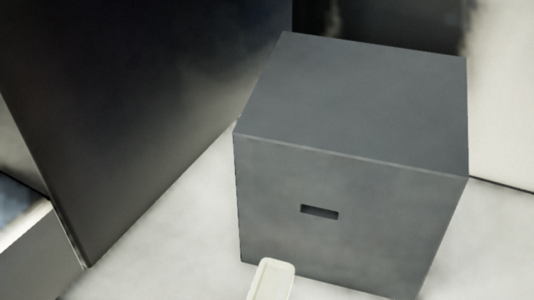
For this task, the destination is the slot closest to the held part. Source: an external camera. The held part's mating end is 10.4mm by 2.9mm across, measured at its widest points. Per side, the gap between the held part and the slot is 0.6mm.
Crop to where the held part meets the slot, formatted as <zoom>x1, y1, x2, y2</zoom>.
<zoom>200, 160, 340, 300</zoom>
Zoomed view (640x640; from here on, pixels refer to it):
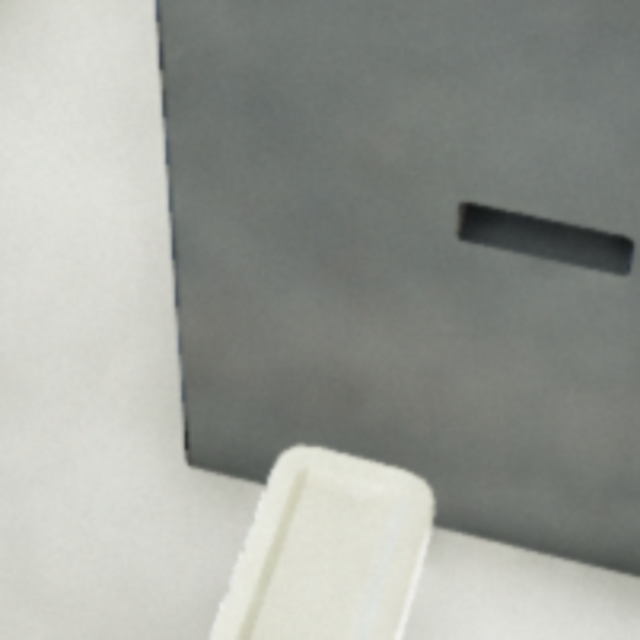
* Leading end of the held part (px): [360, 472]
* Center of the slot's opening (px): [543, 238]
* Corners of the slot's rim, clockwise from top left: [458, 200], [635, 238], [629, 277], [455, 239]
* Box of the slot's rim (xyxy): [455, 200, 635, 277]
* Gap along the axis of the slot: 21.0 mm
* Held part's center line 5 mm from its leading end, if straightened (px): [338, 546]
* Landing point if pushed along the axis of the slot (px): [443, 203]
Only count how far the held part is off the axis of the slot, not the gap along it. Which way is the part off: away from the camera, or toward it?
toward
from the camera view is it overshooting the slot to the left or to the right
to the left
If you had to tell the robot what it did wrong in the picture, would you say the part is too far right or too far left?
I'd say it's too far left.
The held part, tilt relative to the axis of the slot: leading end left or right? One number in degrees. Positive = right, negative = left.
+1
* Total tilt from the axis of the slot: 2 degrees
